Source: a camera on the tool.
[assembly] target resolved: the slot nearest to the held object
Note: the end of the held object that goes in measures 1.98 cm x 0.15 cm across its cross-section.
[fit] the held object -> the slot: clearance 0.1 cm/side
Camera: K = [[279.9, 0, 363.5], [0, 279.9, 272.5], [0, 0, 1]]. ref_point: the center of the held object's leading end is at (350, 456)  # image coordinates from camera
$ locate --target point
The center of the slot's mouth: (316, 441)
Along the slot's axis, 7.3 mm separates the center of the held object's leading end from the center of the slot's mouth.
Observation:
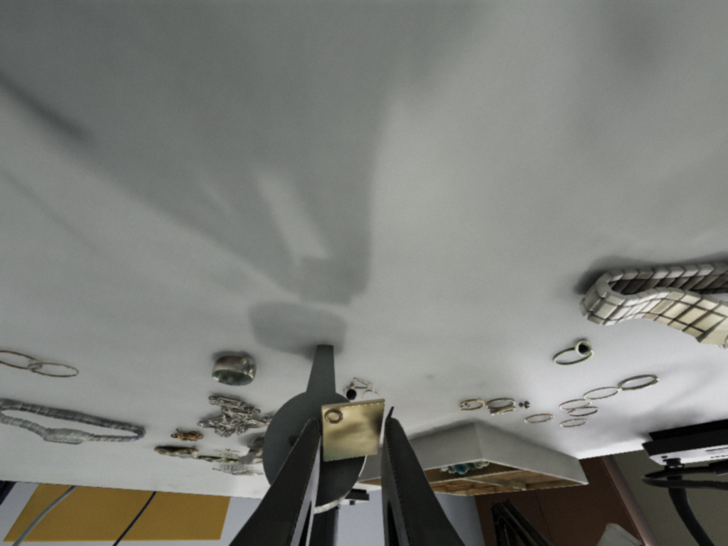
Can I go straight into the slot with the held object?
No. Swing the held object's rear end 6° to the right and 15° toward the bottom of the picture, pivoting on its leading end. Turn it 7° clockwise, as seen from its rear end. Move the held object 12.6 mm to the left and 6.0 mm toward the top of the picture. Then slide it straight in.

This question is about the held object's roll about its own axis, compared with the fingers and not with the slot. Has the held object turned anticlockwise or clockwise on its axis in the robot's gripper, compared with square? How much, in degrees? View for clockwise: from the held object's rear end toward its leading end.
10° anticlockwise

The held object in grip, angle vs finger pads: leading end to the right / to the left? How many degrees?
3° right

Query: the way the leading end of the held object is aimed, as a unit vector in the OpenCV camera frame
[-0.01, 0.86, 0.52]

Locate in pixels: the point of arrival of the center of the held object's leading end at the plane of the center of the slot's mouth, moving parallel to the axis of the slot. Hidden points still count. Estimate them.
(349, 460)
